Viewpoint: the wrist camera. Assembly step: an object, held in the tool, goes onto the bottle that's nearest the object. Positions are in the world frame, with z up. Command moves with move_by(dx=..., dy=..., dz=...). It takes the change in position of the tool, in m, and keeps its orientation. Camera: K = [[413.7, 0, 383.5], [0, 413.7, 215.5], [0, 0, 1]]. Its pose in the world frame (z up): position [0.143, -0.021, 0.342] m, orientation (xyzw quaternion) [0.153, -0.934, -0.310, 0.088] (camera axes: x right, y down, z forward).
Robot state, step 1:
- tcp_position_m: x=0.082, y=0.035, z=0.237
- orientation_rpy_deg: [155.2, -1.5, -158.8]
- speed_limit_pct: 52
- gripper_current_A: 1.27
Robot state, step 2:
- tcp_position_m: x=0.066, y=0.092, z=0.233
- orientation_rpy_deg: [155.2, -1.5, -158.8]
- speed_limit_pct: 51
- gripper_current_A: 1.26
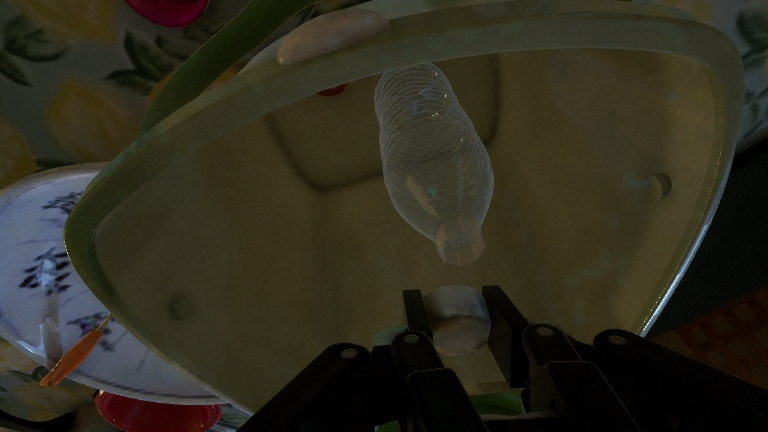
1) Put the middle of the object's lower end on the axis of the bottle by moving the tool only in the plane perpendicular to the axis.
move_by(dx=-0.011, dy=-0.004, dz=0.000)

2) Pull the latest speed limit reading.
51%

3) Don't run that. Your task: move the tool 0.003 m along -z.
move_by(dx=0.000, dy=0.000, dz=-0.003)
